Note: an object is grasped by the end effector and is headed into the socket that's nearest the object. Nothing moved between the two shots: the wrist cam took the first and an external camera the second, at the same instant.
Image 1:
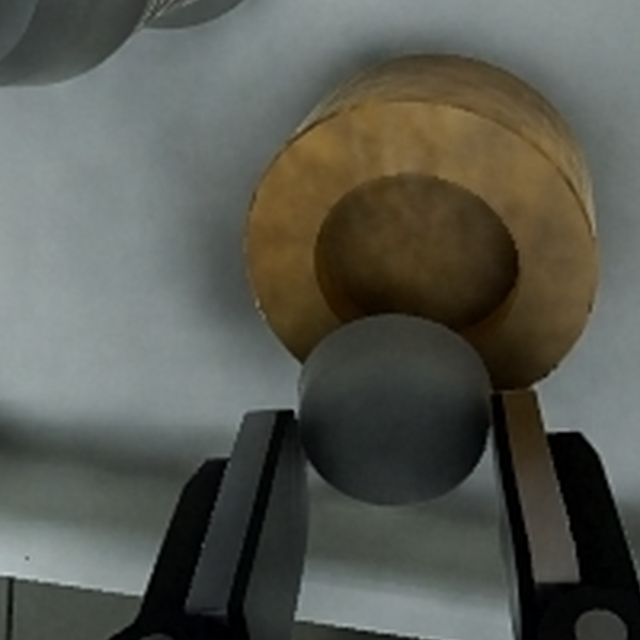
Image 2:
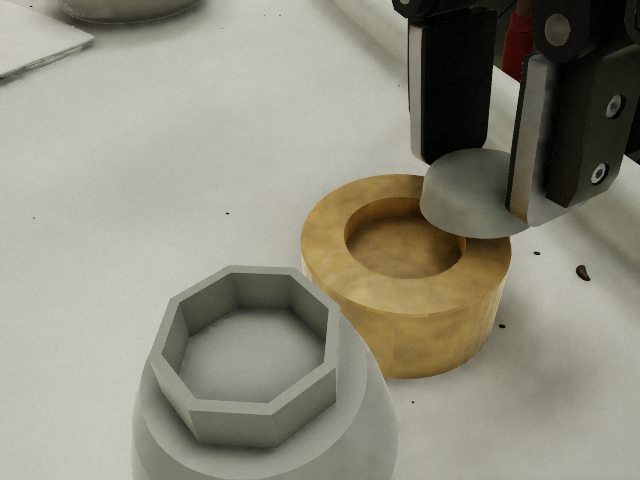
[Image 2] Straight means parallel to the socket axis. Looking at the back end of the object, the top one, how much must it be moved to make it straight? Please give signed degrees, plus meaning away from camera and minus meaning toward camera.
-6°
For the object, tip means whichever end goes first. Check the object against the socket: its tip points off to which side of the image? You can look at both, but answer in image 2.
Right
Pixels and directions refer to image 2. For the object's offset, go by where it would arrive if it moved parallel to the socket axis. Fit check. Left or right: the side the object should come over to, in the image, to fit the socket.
Left
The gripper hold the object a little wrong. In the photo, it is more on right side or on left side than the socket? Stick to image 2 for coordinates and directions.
Right side
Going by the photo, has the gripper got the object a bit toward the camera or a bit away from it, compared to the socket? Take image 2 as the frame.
A bit away from the camera, 10.4 mm.
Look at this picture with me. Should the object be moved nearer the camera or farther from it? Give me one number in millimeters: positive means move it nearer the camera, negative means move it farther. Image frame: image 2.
+10.4 mm
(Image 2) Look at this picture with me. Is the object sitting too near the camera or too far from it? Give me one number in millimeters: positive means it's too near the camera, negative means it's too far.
-10.4 mm
